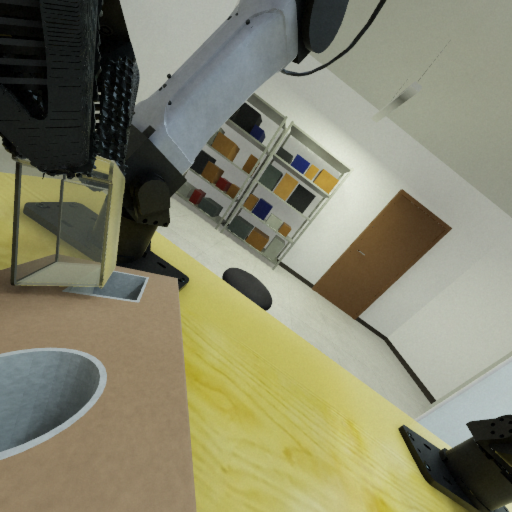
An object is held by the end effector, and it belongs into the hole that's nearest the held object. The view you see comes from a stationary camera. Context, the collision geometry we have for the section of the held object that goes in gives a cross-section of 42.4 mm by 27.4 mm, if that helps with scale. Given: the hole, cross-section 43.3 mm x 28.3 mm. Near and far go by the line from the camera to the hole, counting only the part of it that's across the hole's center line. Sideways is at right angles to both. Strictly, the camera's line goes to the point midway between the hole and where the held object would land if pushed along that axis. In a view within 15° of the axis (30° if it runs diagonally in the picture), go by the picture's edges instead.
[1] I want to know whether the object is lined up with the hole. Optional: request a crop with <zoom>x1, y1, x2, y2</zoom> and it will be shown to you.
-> <zoom>0, 90, 210, 300</zoom>
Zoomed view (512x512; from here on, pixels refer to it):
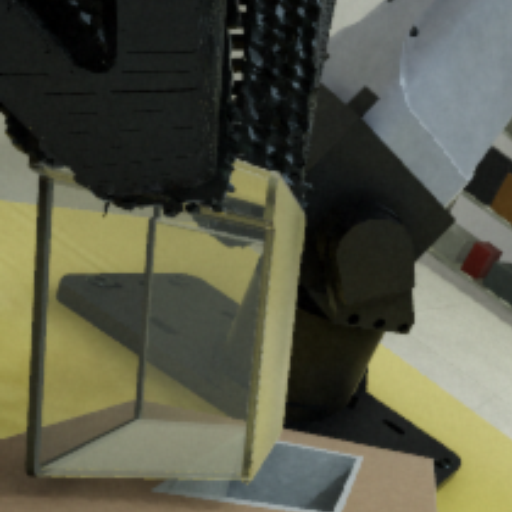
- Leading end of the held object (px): (185, 453)
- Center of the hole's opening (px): (282, 470)
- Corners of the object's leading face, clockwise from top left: (23, 484), (135, 425), (282, 434), (249, 487)
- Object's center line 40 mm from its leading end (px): (202, 255)
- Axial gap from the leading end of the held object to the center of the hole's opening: 5 mm
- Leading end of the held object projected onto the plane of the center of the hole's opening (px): (179, 474)
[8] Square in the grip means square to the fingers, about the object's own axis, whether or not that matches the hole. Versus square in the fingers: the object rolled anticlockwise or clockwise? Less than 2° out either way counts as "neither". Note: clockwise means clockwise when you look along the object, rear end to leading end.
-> Anticlockwise
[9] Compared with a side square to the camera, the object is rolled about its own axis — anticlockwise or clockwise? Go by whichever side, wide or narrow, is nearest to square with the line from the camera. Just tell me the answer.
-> Clockwise
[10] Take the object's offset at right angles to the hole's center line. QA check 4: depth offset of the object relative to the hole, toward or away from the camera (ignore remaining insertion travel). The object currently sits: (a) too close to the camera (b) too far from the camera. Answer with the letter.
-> a
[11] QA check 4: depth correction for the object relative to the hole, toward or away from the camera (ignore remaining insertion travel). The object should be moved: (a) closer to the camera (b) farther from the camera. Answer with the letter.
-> b
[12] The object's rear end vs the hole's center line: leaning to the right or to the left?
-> Left
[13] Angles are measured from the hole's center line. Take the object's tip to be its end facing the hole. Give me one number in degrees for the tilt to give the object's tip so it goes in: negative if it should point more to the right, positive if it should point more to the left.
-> +8°
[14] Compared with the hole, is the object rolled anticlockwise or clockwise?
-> Anticlockwise
